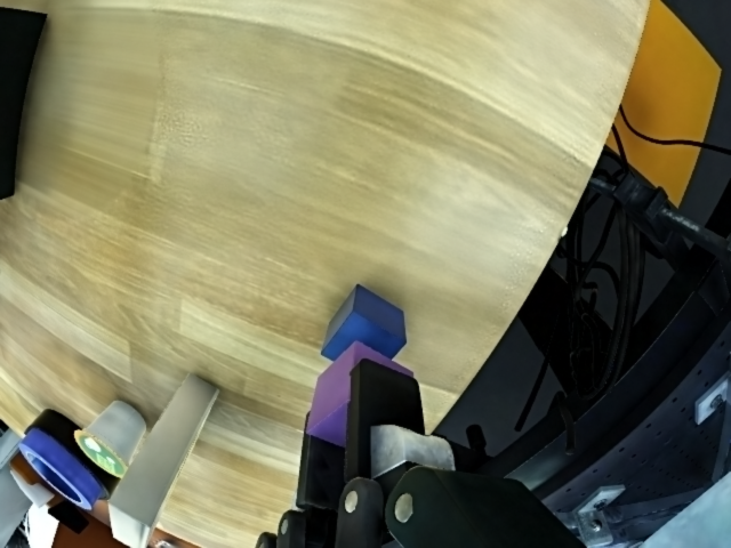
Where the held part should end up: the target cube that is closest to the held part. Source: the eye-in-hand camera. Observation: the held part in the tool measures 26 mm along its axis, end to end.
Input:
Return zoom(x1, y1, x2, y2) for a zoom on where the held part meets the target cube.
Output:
zoom(250, 240, 430, 420)
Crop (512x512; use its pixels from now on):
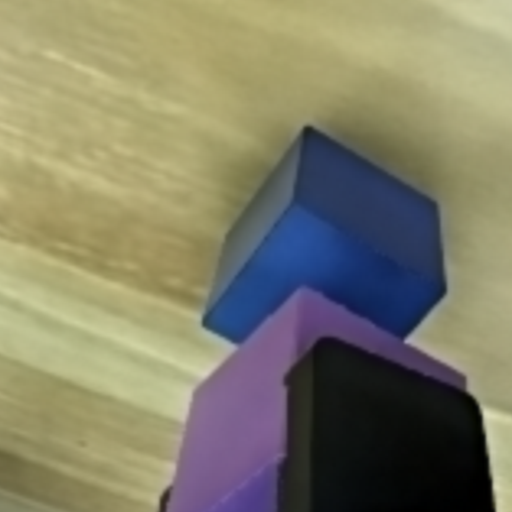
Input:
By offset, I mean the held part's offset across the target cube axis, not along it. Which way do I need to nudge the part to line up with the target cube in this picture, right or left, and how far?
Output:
Left, 2 mm
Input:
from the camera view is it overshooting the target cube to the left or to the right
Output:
to the right
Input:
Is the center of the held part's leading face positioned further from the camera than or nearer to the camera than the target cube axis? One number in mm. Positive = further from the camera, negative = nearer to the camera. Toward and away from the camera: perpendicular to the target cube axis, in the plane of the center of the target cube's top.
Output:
1
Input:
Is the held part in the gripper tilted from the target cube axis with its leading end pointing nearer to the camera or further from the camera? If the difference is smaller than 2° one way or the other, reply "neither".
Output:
nearer
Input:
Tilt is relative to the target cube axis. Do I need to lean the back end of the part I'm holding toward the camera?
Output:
Yes.
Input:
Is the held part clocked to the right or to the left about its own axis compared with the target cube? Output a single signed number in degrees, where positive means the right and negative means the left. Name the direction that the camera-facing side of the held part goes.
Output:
3
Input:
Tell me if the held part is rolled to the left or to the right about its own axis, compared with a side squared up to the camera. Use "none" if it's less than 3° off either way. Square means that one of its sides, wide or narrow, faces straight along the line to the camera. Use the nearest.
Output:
right
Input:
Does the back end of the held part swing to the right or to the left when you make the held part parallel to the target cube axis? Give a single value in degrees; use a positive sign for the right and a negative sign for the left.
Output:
0
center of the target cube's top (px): (321, 311)
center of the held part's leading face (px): (327, 384)
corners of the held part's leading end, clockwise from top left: (191, 389), (303, 281), (469, 374), (347, 466)
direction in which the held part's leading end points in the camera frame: [0.06, -0.52, 0.85]
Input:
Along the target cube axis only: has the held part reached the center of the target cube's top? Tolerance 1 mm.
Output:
no
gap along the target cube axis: 15 mm
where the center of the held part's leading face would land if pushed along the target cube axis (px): (332, 316)
